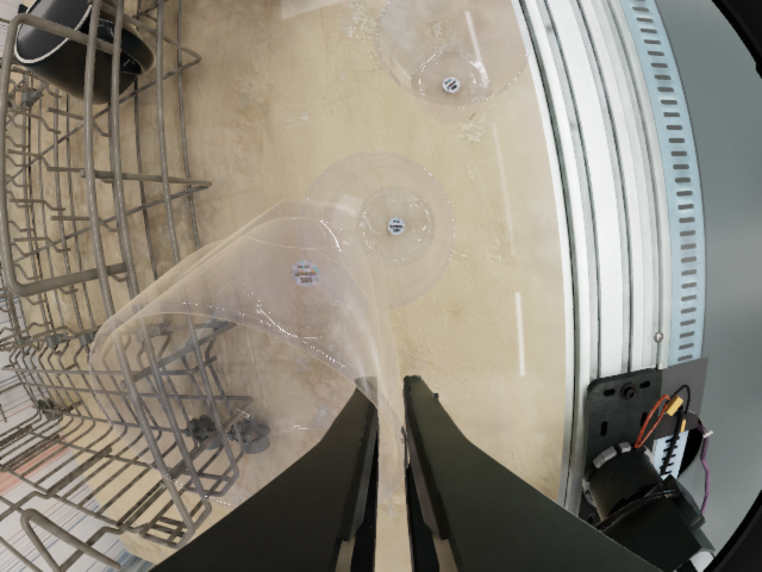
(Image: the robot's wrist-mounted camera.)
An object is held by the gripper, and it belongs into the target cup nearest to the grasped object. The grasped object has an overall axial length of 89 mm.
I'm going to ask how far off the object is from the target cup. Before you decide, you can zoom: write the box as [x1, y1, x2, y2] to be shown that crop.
[90, 80, 530, 520]
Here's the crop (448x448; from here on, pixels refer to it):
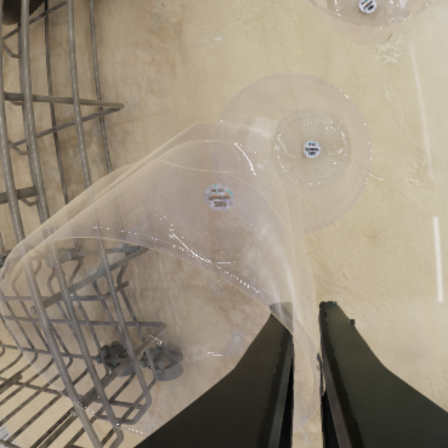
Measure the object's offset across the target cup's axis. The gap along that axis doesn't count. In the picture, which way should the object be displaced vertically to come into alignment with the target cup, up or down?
Up
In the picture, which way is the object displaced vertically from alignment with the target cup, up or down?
Down
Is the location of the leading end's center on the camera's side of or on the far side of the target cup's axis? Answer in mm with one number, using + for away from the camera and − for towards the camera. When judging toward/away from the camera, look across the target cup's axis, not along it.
+24
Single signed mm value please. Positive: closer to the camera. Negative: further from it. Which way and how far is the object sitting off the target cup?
-24
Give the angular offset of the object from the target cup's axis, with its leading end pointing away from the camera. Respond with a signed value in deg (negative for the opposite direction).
+1
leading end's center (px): (220, 193)
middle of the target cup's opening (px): (288, 154)
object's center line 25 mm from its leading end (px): (206, 226)
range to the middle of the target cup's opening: 19.1 cm
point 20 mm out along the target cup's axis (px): (279, 156)
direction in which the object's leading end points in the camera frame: [0.04, -0.51, 0.86]
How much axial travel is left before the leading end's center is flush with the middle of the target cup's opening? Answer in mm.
Can't tell exactly from nearly end-on: roughly 32 to 52 mm. A side view would settle it.
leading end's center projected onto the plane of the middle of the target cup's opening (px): (249, 182)
